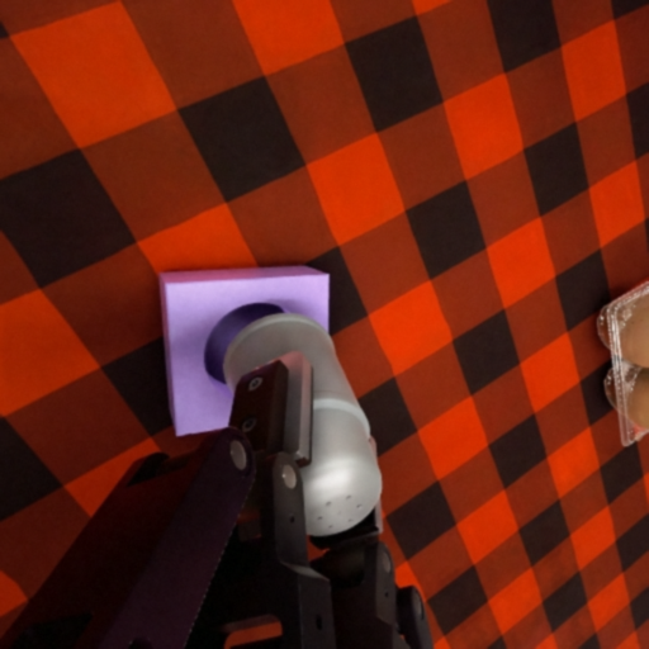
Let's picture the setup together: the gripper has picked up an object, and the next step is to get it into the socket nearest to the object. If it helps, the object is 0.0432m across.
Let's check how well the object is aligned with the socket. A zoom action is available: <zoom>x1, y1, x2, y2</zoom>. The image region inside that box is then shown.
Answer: <zoom>130, 200, 470, 540</zoom>
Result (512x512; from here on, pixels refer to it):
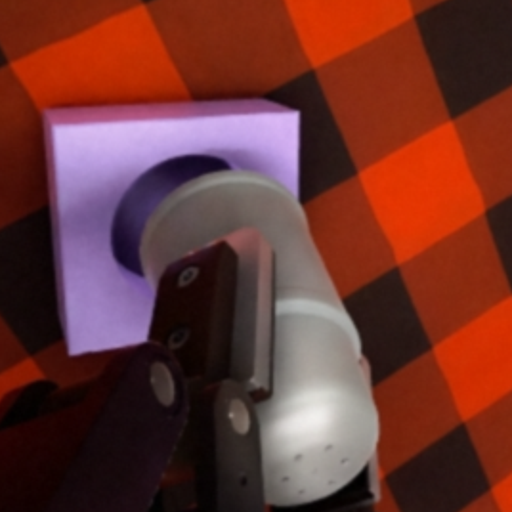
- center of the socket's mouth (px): (192,232)
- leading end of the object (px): (224,241)
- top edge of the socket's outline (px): (189,153)
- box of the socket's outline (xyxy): [110, 154, 266, 305]
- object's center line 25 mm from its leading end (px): (248,302)
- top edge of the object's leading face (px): (228,167)
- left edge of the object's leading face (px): (139,248)
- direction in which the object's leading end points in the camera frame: [-0.29, -0.49, 0.82]
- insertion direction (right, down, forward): [-0.39, -0.23, 0.89]
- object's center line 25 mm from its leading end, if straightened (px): (258,274)
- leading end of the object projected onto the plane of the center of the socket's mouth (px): (206,223)
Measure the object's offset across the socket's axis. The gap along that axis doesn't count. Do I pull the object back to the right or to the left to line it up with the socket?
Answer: left
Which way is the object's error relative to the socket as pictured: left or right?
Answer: Right
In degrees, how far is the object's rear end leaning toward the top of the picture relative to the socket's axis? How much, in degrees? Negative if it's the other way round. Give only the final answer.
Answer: -16
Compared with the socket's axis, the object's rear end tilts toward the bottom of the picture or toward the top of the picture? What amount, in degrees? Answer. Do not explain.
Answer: down, 16°
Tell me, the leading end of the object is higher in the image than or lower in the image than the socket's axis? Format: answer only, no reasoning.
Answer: higher
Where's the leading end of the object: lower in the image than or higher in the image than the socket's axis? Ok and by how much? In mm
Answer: higher, 2 mm
